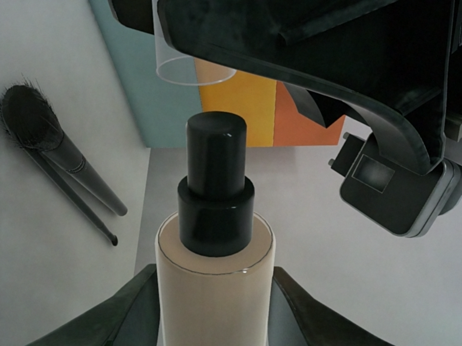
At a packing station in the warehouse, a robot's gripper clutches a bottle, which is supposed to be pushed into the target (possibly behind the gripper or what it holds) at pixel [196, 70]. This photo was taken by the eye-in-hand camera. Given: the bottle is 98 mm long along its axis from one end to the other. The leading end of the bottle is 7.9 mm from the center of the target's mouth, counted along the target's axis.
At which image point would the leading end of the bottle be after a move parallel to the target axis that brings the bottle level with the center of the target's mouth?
(216, 92)
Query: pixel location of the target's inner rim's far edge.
(196, 56)
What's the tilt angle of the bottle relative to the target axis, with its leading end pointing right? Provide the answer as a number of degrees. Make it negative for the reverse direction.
+1.3
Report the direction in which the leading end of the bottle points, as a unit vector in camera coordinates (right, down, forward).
[0.02, -0.86, -0.50]
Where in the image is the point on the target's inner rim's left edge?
(157, 70)
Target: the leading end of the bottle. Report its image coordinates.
(216, 120)
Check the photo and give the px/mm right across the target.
3.6
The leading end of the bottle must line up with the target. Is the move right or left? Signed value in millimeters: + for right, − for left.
-5.1
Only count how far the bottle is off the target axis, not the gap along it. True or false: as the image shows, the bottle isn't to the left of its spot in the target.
True
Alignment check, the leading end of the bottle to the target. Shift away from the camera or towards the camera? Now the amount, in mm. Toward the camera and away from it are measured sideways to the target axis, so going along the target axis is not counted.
away, 15.6 mm
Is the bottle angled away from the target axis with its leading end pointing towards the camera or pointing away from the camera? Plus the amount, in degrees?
away, 4.5°
